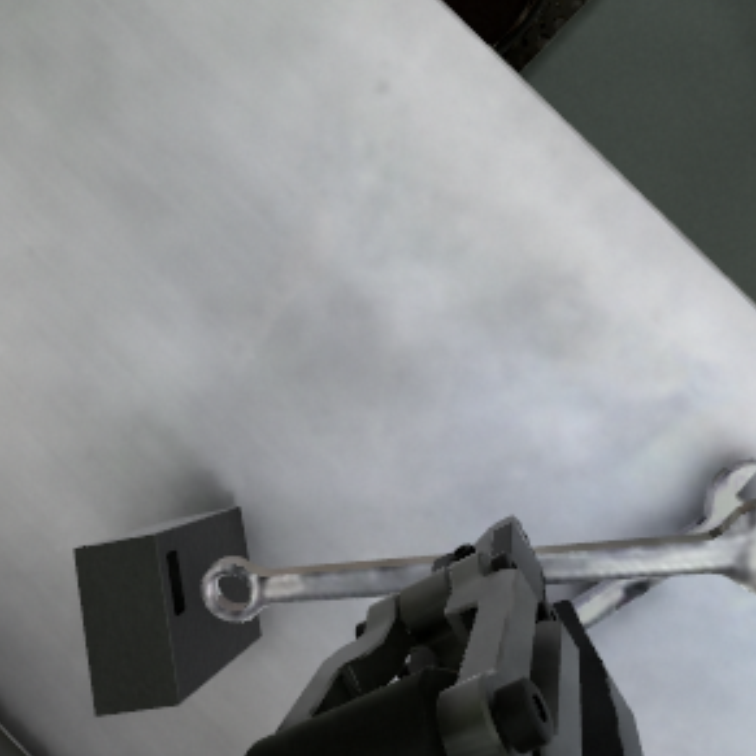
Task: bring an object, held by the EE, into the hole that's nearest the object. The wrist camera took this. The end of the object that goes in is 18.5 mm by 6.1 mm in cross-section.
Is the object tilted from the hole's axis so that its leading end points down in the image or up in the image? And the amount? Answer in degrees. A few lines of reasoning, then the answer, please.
Leading end at x=204, y=591
50 mm back along its center line: x=369, y=578
If it were straight, that would be at x=367, y=563
The difference has a component of 15.1 px down in the image
At about 3.77 px/mm, that's 15.1 / 3.77 = 4.0 mm
Its tail end leans asin(4.0 / 50) = 5° that way, so its leading end points up in the image
Answer: 5° up
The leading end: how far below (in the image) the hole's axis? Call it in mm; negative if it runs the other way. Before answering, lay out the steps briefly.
Leading end at x=204, y=591, hole at x=176, y=582
Gap along the axis ≈ 14.5 mm
Pushed straight in, it lands at x=160, y=598
Its miss has a component of 13.8 px down in the image
Scale that way ≈ 3.45 px/mm
Offset = 13.8 / 3.45 = 4.0 mm
Answer: +4.0
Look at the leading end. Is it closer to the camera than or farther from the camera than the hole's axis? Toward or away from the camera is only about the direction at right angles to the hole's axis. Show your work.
Leading end at x=204, y=591, hole at x=176, y=582
Gap along the axis ≈ 14.5 mm
Pushed straight in, it lands at x=160, y=598
Its miss has a component of 17.1 px closer to the camera
Scale that way ≈ 1.73 px/mm
Offset = 17.1 / 1.73 = 9.9 mm
Answer: Closer
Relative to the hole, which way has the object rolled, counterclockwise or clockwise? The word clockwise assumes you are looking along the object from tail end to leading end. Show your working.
Across its leading end, its midline runs from x=200, y=575 to x=208, y=606
Matched to the hole, that would run from x=203, y=573 to x=206, y=608
So it's rolled about 18° counterclockwise
Answer: Counterclockwise
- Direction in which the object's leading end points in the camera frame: [-0.97, 0.14, 0.21]
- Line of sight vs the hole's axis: 61°
